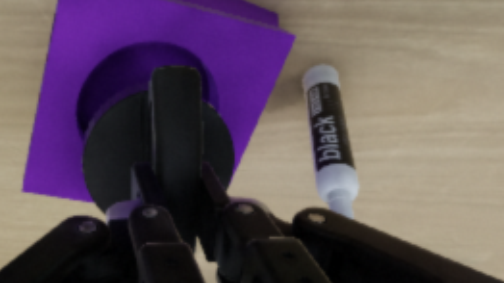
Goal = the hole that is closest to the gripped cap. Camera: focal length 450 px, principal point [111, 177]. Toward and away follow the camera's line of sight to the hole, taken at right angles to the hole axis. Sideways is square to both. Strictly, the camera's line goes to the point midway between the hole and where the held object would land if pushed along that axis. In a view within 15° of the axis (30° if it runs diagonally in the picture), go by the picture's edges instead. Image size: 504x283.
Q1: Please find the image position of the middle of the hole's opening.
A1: [148, 114]

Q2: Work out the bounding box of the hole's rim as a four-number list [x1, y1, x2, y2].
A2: [75, 41, 218, 176]

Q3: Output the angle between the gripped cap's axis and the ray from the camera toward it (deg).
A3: 18.1 degrees

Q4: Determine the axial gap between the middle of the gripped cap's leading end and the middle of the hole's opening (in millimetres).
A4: 12.4 mm

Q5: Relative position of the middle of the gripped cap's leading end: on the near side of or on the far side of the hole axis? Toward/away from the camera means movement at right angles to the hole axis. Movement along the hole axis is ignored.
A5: far side

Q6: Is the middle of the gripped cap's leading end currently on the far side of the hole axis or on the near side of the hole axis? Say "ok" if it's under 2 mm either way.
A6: far side

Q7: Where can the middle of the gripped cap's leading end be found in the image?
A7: [152, 152]

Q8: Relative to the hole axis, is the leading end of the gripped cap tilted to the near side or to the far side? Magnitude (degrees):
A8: far side, 11.5 degrees

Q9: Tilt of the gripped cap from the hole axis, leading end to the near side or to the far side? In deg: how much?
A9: far side, 11.5 degrees

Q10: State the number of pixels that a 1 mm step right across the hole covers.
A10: 2.0

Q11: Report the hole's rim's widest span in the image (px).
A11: 146 px

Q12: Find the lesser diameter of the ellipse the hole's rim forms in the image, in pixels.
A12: 131 px

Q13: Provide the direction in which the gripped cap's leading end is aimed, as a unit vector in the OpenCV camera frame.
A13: [-0.05, -0.33, 0.94]

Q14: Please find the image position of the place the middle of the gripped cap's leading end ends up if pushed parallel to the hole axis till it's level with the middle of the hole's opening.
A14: [148, 141]

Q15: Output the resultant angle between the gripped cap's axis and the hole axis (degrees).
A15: 11.6 degrees
